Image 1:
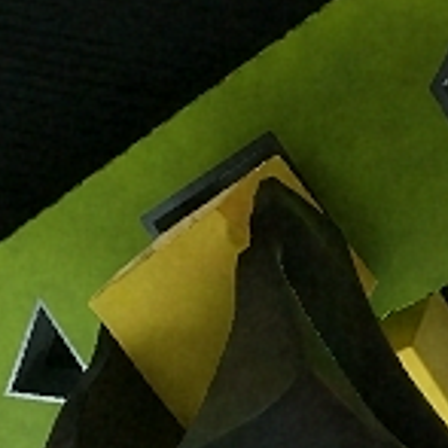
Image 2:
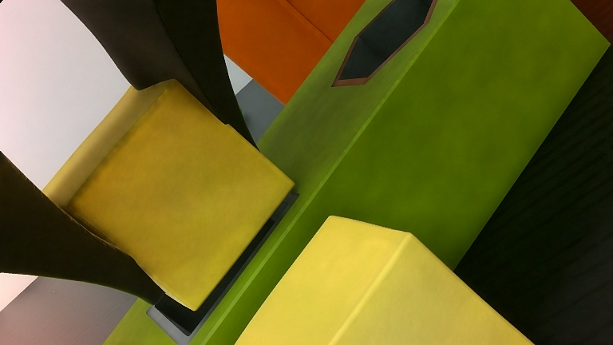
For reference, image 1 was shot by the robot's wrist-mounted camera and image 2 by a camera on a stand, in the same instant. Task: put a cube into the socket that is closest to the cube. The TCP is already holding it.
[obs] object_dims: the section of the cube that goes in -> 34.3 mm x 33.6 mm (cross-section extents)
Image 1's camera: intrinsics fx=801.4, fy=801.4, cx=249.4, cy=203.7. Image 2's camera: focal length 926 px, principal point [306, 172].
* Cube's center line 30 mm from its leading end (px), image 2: [119, 150]
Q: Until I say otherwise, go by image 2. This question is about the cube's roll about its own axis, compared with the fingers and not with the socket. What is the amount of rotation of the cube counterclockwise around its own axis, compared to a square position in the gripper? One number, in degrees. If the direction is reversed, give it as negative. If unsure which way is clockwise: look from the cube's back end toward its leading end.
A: -2
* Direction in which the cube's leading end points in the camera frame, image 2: [0.67, 0.64, 0.37]
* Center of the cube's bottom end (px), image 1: [266, 257]
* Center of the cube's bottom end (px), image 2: [219, 237]
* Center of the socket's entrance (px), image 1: [252, 251]
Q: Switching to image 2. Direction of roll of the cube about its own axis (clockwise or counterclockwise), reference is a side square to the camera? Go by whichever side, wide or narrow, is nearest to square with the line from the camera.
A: Counterclockwise
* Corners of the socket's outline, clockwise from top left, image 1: [151, 221], [271, 143], [361, 283], [235, 348]
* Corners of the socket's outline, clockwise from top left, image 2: [241, 190], [289, 202], [188, 338], [153, 306]
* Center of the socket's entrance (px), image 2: [217, 258]
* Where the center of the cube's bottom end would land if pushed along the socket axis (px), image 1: [271, 252]
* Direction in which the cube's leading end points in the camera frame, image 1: [0.30, -0.32, 0.90]
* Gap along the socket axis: 3.1 mm
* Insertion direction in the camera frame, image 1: [0.37, -0.29, 0.88]
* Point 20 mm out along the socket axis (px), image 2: [148, 204]
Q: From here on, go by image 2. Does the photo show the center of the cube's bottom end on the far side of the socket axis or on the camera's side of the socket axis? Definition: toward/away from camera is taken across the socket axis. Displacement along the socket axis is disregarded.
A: Camera's side
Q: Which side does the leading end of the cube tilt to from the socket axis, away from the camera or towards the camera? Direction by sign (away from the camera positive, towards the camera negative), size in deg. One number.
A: +4
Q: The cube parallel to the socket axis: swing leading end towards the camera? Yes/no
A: Yes
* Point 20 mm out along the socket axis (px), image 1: [214, 286]
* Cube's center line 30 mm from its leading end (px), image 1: [217, 322]
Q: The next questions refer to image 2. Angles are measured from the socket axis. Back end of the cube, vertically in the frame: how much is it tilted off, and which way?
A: 2°, up
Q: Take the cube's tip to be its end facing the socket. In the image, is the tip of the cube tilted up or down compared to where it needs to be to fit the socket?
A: down
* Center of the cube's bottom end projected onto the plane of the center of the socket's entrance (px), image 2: [230, 245]
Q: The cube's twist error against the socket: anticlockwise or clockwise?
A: The twist error is anticlockwise.
